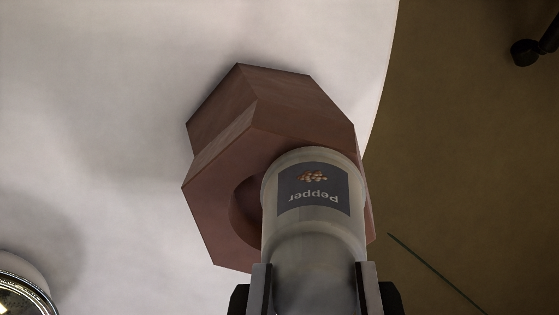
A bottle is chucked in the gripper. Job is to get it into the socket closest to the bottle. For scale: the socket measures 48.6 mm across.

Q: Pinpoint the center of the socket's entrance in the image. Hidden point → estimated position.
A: (279, 214)
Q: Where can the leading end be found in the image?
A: (312, 192)
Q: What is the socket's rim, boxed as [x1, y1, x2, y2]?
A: [228, 169, 331, 254]
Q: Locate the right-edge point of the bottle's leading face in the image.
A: (364, 196)
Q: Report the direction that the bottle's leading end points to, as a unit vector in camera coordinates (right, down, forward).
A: [0.05, -0.44, 0.90]
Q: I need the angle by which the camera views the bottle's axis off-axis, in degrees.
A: 30°
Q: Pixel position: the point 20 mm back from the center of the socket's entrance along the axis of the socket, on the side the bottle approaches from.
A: (275, 241)
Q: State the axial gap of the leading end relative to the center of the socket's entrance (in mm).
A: 2.2 mm
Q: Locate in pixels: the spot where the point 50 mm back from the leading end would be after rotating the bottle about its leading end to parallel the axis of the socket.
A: (309, 269)
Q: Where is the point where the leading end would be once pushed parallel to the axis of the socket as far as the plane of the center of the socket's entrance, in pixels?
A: (312, 189)
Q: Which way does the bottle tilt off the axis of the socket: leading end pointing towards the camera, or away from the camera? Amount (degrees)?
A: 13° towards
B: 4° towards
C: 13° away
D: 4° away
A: D
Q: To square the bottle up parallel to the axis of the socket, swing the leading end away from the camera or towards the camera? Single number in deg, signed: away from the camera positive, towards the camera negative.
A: -4
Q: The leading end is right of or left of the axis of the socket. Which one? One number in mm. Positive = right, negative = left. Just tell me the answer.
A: 14.2
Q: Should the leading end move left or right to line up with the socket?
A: Left
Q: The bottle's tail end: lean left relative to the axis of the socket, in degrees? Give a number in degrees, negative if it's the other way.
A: -1
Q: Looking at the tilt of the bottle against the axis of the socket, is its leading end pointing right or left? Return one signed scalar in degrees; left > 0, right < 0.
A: 1
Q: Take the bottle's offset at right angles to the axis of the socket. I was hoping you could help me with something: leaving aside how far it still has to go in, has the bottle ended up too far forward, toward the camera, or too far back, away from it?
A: forward
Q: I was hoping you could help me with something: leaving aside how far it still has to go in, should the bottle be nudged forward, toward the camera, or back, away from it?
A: back
